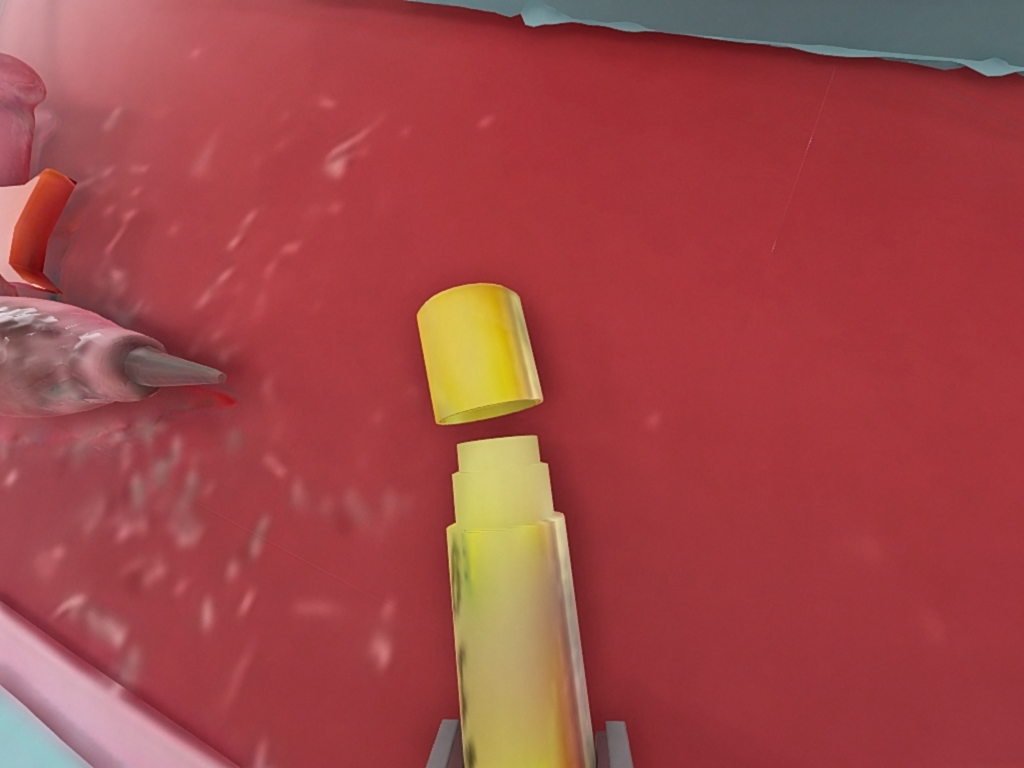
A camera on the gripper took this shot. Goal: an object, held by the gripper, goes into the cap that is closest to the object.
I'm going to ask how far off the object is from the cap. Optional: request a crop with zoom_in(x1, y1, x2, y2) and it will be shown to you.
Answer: zoom_in(290, 280, 770, 760)
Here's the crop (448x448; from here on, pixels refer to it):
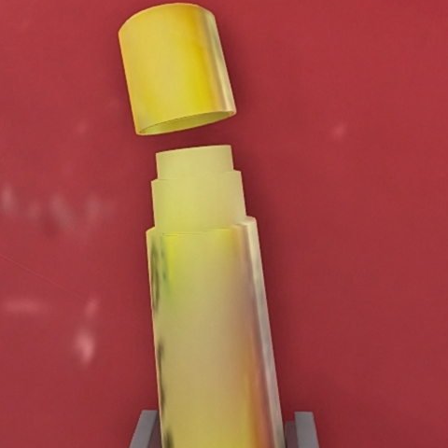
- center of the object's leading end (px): (193, 149)
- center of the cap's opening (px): (187, 123)
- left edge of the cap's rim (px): (142, 132)
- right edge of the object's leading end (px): (230, 145)
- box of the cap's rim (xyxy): [142, 111, 229, 133]
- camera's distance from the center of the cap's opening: 8.8 cm
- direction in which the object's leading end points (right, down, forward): [-0.11, -0.98, 0.19]
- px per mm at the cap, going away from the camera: 0.5
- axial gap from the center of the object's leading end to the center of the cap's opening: 6.6 mm
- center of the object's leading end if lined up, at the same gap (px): (192, 150)
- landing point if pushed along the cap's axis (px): (187, 121)

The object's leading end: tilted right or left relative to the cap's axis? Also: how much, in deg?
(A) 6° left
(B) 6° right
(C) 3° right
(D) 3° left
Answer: B

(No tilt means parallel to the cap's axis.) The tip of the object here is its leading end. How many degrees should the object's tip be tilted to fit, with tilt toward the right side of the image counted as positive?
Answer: -6°

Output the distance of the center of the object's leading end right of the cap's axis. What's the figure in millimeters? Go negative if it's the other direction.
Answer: +0.2
